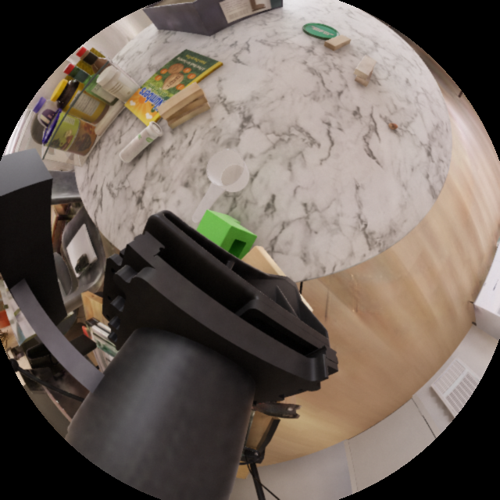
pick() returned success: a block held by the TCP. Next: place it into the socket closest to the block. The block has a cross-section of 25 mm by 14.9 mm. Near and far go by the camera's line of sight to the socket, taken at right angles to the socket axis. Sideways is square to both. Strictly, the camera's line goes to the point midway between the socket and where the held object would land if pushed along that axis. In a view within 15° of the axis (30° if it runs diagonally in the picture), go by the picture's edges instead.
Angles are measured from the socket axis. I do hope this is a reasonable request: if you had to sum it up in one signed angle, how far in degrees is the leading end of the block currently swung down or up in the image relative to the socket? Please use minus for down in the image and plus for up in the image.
+14°

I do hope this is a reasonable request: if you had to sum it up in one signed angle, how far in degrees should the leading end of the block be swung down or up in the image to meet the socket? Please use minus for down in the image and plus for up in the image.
-14°

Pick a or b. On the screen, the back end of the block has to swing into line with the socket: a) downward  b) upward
b

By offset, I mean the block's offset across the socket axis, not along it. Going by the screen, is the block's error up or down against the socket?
The error is up on the screen.

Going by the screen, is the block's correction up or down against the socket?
The correction is down on the screen.

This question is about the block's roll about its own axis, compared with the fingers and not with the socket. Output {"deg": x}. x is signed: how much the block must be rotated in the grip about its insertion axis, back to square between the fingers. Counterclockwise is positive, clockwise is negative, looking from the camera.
{"deg": 8}

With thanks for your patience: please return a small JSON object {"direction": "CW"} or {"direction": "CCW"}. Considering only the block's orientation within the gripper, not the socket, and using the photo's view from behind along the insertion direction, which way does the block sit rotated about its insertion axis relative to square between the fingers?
{"direction": "CW"}

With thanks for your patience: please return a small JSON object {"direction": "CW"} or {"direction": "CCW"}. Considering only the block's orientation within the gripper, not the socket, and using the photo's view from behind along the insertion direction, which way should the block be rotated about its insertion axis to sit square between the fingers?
{"direction": "CCW"}

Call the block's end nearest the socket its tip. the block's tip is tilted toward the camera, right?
yes

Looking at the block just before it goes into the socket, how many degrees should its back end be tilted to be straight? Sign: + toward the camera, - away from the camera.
+12°

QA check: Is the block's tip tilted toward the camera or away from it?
The tip is tilted 12° toward the camera.
